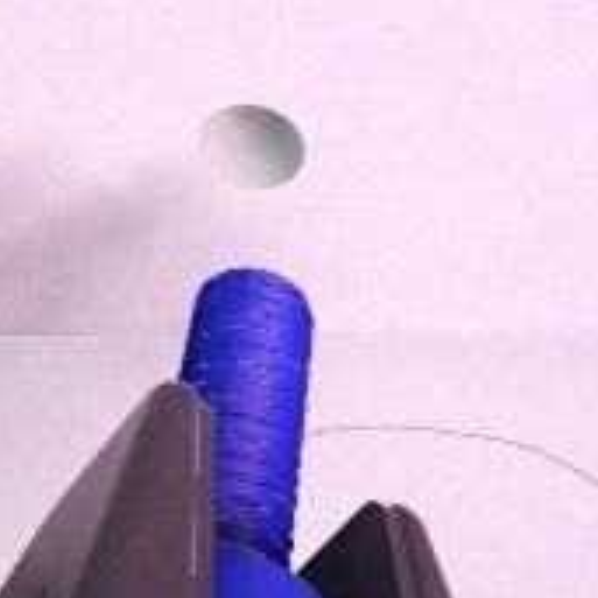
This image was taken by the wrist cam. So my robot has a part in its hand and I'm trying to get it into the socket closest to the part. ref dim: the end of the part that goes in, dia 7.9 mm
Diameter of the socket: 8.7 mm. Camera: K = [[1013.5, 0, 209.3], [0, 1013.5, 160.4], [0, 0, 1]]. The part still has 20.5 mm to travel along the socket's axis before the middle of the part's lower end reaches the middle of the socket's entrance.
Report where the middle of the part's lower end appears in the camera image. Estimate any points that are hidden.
[254, 310]
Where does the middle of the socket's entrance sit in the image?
[250, 149]
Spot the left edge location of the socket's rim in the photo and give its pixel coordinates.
[197, 140]
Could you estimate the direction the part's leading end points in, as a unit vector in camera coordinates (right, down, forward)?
[0.15, -0.63, 0.77]
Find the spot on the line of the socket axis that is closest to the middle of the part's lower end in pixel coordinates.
[212, 333]
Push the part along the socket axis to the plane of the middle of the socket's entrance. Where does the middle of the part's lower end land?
[284, 126]
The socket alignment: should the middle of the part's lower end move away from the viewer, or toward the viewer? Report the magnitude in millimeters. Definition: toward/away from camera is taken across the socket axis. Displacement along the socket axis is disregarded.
3 mm away
